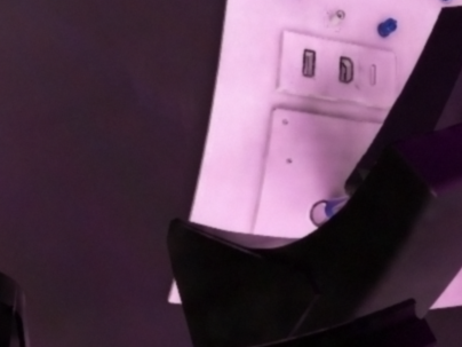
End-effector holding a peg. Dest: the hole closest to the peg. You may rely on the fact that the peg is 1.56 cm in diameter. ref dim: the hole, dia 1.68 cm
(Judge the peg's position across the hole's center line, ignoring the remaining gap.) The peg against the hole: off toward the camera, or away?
away
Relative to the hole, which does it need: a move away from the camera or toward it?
toward
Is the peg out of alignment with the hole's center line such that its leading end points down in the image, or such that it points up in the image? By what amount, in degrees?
Hard to tell from this view: somewhere between 6.0 deg up and 23.0 deg down. I'd look again from closer, or from another side.
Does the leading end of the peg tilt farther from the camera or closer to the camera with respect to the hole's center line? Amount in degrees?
Unclear from this view: probably between 16.0 deg closer and 12.0 deg farther. I'd look again from closer, or from another side.
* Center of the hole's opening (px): (322, 213)
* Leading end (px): (333, 208)
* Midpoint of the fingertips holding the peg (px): (340, 203)
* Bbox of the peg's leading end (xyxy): [324, 198, 341, 218]
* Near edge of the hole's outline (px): (312, 213)
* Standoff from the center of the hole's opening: 3.5 mm
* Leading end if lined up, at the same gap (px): (324, 213)
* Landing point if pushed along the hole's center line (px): (330, 208)
